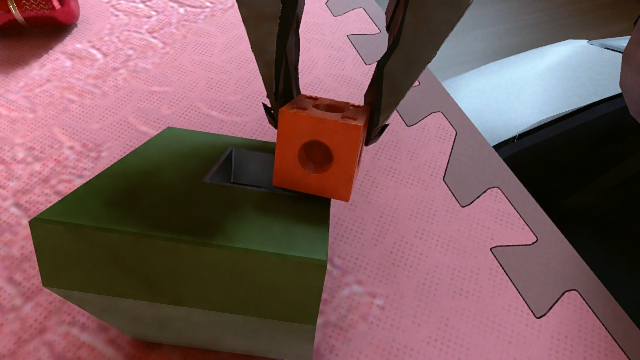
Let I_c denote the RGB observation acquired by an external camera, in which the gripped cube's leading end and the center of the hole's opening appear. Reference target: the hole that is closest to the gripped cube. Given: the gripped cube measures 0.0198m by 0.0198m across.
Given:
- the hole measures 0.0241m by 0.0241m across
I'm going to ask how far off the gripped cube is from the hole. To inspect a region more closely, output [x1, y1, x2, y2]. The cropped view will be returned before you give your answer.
[190, 0, 550, 360]
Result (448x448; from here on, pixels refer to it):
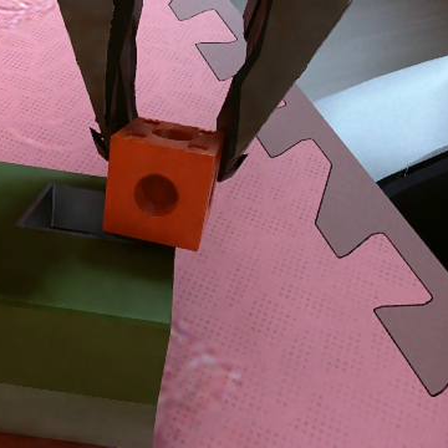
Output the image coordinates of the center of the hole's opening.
[91, 210]
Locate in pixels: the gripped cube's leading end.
[159, 222]
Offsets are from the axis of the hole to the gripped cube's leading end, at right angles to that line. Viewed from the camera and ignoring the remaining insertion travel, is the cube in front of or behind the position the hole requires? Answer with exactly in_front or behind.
in_front
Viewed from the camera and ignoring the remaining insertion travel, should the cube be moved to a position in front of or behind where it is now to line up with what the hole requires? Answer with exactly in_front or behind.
behind
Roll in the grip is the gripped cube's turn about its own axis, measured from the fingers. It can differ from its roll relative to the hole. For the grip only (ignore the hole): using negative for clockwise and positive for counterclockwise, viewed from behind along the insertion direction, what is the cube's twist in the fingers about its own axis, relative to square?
-10°
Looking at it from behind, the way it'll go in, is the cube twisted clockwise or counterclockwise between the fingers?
clockwise
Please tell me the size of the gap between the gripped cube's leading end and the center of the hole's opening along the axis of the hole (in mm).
2.2 mm
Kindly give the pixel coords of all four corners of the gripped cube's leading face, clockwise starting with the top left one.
[128, 197], [209, 214], [197, 253], [101, 231]
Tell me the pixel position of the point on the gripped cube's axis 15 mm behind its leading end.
[169, 156]
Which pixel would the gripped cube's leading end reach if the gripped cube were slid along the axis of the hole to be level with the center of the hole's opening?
[158, 231]
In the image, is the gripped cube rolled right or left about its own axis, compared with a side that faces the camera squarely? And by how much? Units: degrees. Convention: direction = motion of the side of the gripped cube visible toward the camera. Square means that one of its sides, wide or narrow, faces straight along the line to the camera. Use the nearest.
left, 9 deg
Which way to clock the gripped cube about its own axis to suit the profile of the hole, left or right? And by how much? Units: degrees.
right, 9 deg
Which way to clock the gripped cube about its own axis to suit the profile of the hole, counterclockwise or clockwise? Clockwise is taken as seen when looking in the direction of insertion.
counterclockwise
